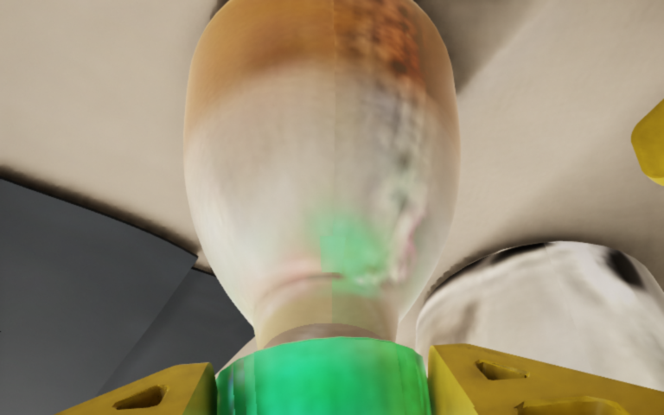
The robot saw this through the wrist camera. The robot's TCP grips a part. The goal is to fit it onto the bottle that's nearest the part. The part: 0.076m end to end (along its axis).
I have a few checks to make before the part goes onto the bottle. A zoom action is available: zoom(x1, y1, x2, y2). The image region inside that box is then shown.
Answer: zoom(90, 95, 410, 415)
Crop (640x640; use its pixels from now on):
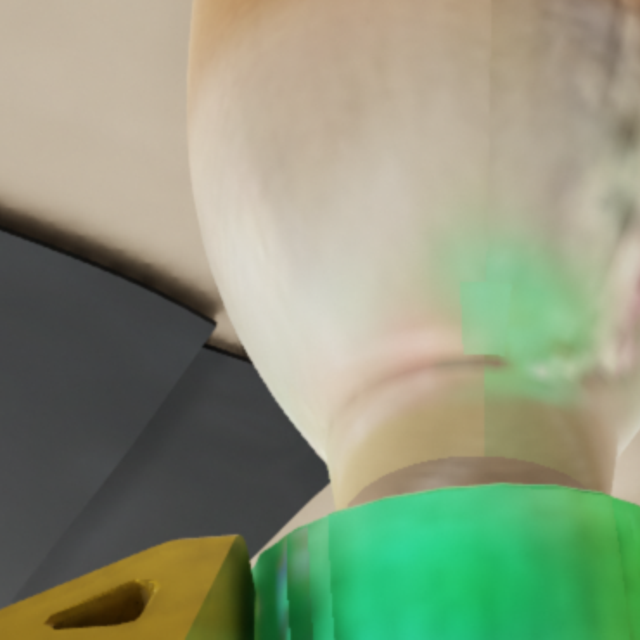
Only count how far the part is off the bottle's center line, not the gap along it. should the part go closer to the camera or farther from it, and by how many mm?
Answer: farther from the camera, 14.6 mm
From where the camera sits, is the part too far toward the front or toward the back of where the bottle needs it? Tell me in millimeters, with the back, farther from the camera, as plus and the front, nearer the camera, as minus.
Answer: -14.6 mm
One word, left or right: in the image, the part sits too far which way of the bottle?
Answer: left
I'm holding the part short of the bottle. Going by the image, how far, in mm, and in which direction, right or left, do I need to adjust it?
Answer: 1.0 mm, right
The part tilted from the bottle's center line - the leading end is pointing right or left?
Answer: left
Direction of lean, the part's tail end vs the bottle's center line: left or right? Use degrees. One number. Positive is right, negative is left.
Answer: 4
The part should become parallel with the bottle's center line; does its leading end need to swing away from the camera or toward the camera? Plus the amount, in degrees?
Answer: away, 13°
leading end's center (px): (461, 555)
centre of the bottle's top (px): (473, 532)
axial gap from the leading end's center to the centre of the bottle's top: 10.9 mm
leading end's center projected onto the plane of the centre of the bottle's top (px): (460, 438)
